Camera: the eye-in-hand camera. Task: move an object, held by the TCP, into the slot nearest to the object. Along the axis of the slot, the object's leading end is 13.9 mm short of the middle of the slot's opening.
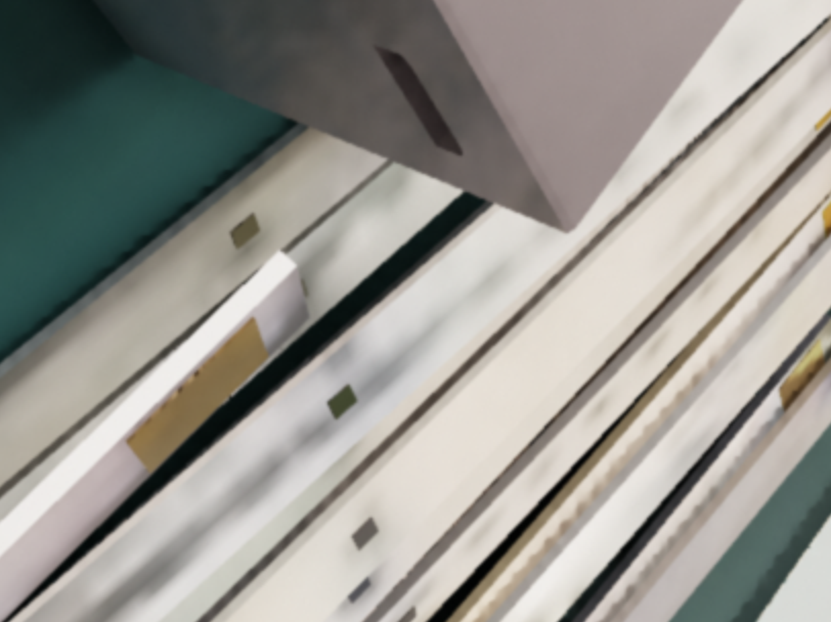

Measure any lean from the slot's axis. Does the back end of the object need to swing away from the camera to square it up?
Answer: No
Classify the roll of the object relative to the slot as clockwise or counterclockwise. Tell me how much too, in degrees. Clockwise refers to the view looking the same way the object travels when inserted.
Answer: 26° clockwise
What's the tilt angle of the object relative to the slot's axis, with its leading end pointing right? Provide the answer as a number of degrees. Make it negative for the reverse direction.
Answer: 8
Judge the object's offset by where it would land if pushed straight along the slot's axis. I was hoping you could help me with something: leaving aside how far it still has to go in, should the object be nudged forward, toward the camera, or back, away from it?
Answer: back
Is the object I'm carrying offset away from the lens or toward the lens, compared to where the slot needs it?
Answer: It's offset toward the lens.
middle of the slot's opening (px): [421, 103]
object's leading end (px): [295, 285]
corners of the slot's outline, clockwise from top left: [372, 44], [404, 55], [467, 158], [436, 146]
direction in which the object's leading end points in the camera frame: [0.72, -0.68, 0.17]
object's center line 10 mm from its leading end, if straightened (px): [186, 426]
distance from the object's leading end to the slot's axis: 2.2 mm
